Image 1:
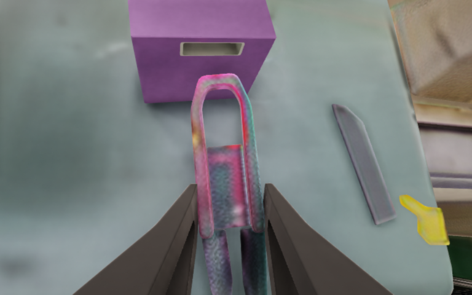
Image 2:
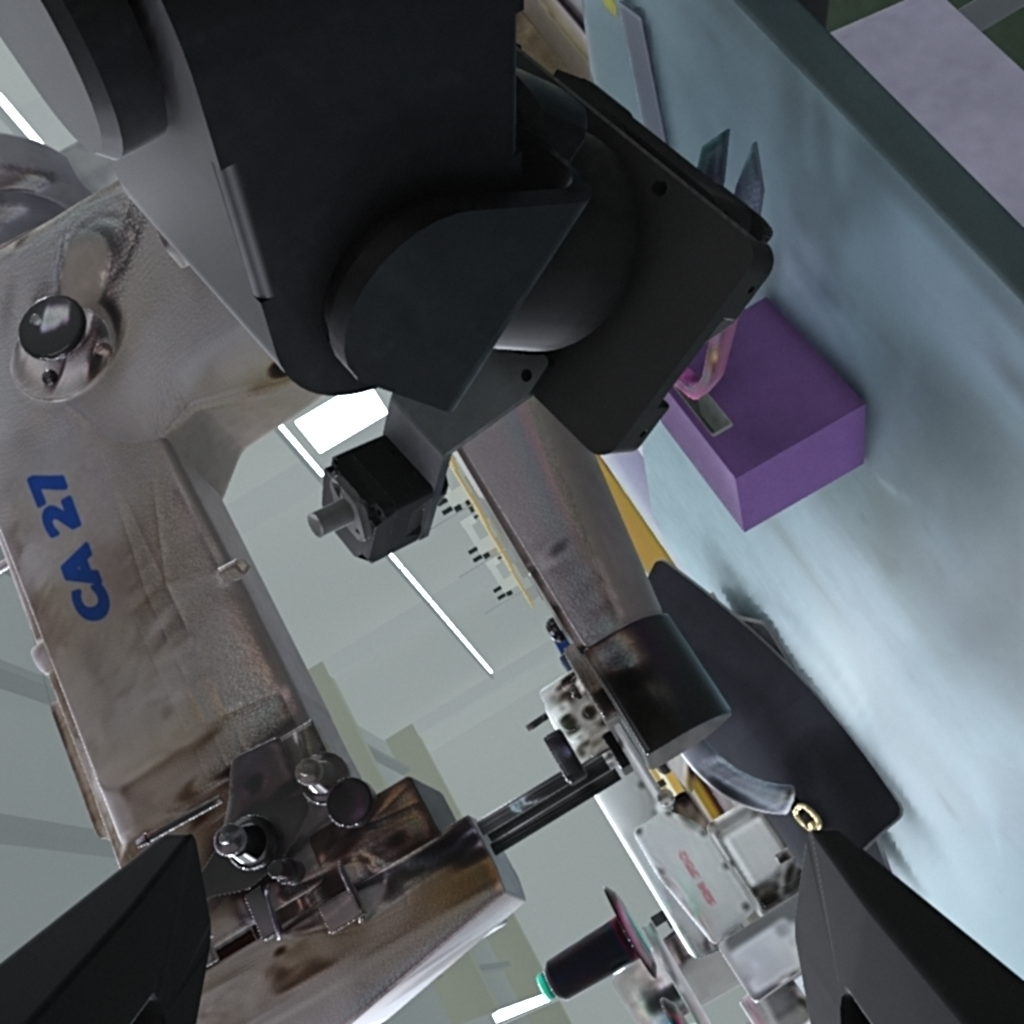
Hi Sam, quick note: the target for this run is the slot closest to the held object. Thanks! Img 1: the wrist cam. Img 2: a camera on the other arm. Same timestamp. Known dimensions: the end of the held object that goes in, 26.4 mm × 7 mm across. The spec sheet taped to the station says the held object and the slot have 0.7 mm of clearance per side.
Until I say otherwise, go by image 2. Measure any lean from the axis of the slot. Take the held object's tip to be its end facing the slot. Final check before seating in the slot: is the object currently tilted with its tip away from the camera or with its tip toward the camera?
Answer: It is tilted with its tip 5° toward the camera.
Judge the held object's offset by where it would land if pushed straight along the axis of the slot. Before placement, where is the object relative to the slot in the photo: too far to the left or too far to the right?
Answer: It's too far to the left.
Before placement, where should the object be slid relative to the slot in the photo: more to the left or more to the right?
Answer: It should be slid more to the right.
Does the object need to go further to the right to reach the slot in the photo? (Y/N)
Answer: Y
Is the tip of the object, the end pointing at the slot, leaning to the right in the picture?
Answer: No
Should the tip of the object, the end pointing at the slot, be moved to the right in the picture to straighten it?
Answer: Yes
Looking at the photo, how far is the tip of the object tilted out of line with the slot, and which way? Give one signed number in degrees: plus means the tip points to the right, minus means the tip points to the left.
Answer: -16°
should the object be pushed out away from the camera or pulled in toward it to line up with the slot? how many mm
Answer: pushed out away from the camera, 3.4 mm
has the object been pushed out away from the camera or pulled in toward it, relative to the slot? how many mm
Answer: pulled in toward the camera, 3.4 mm
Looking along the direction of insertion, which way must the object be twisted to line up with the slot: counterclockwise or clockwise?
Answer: clockwise
